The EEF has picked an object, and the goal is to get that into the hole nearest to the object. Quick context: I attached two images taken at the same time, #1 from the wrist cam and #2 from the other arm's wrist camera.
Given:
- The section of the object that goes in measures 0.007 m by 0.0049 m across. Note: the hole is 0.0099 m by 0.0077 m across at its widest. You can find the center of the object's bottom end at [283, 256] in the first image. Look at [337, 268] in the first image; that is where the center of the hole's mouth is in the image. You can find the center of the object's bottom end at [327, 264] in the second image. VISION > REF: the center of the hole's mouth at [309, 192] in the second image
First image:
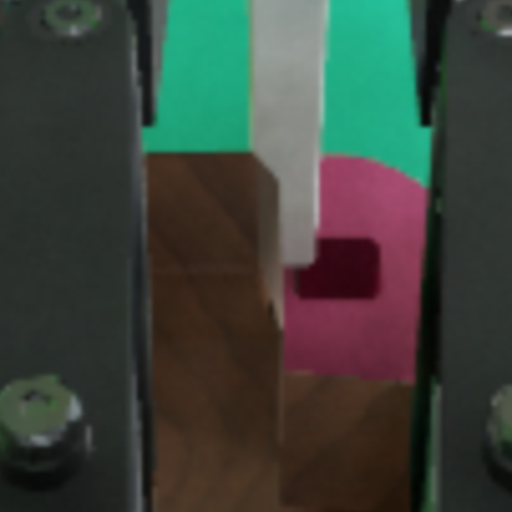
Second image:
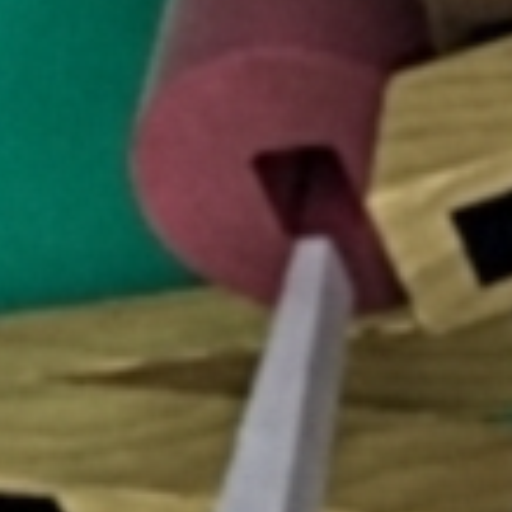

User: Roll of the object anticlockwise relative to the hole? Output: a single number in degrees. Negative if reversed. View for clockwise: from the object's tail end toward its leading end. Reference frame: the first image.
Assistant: -0.1

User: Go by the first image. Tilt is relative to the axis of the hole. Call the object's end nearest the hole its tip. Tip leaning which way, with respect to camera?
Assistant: Toward the camera.

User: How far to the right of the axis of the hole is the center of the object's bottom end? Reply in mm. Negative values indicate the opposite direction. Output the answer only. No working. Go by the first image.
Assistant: -6

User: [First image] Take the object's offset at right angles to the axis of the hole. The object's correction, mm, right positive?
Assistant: 6 mm

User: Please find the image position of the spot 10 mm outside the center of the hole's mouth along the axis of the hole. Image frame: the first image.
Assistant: [340, 226]

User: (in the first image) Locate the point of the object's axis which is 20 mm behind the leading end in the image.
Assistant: [284, 162]

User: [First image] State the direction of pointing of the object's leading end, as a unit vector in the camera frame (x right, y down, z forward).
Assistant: [0.01, 0.64, 0.77]

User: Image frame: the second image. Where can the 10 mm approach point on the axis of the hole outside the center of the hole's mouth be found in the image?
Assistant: [293, 273]

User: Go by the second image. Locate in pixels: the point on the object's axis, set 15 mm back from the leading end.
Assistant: [298, 389]

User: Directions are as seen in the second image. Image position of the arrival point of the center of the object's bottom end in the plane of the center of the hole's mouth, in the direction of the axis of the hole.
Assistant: [330, 245]

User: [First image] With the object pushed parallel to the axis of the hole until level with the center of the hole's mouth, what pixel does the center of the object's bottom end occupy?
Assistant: [282, 265]

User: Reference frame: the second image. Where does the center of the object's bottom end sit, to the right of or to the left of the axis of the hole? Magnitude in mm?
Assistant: 3 mm right

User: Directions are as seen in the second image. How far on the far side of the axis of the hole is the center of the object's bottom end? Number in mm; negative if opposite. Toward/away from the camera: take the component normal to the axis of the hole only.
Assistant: 6

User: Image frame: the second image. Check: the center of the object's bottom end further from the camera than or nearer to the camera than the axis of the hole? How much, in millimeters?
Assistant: 6 mm further
